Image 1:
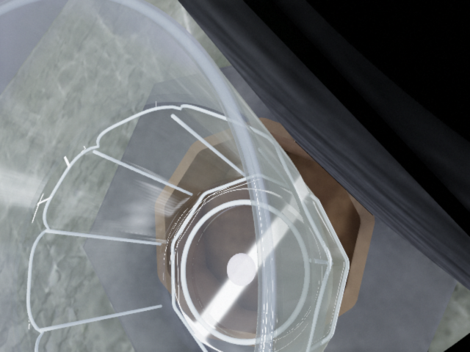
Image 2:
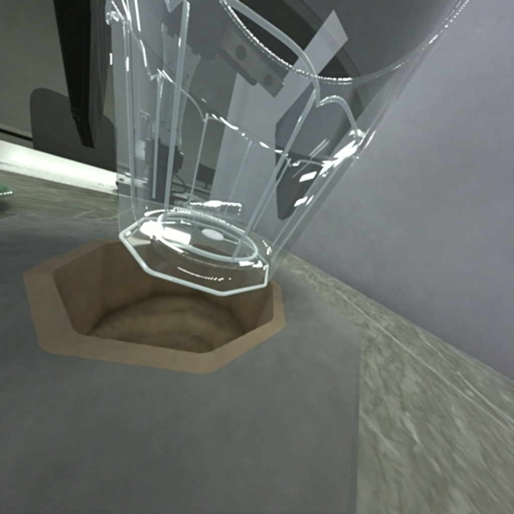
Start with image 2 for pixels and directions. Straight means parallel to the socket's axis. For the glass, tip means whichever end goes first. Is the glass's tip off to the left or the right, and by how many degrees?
The left, 4.5°

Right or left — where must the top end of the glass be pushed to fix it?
It must be pushed to the left.

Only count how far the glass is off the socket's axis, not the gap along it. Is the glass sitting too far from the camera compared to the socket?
Yes

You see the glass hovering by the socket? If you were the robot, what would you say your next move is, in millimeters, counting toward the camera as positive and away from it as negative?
+12 mm

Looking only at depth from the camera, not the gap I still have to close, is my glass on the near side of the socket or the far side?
It's on the far side.

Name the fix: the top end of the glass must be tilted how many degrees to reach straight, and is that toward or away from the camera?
5.3 degrees away from the camera

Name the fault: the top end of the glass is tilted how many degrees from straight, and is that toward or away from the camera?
5.3 degrees toward the camera

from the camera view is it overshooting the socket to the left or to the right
to the right
